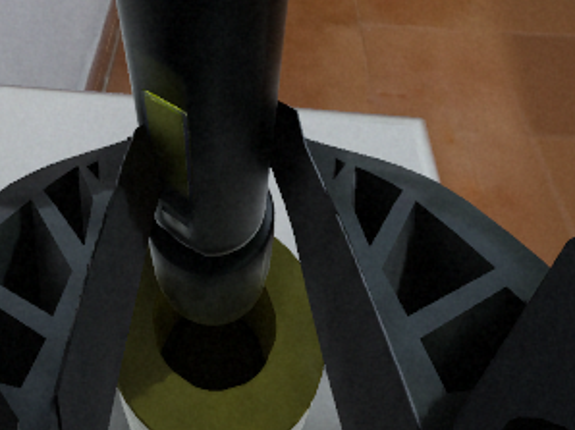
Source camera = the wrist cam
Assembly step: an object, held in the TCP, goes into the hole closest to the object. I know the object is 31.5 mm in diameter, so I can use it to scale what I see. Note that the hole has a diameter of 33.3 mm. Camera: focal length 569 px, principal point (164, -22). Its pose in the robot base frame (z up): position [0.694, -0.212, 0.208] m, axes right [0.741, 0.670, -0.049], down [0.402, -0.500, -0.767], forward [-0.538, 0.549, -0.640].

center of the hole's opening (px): (213, 317)
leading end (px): (210, 265)
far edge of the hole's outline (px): (214, 254)
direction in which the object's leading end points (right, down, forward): [0.07, 0.73, 0.67]
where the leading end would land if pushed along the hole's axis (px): (210, 274)

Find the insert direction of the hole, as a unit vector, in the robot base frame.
[0.00, 0.00, -1.00]

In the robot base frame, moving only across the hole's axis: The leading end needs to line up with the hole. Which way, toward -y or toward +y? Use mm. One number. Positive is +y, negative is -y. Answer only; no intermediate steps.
-8.2

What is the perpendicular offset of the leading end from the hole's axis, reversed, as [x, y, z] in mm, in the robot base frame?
[7.6, -8.2, 0.0]

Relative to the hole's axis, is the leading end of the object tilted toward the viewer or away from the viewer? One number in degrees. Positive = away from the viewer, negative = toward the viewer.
+3

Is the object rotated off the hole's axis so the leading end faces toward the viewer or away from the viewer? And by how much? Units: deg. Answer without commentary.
away, 3 deg

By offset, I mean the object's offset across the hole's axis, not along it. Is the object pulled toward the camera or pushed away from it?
pushed

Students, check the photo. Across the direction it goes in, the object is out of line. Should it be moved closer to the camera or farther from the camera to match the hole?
Closer

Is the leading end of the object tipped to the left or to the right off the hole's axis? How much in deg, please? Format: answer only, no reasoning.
right, 1 deg
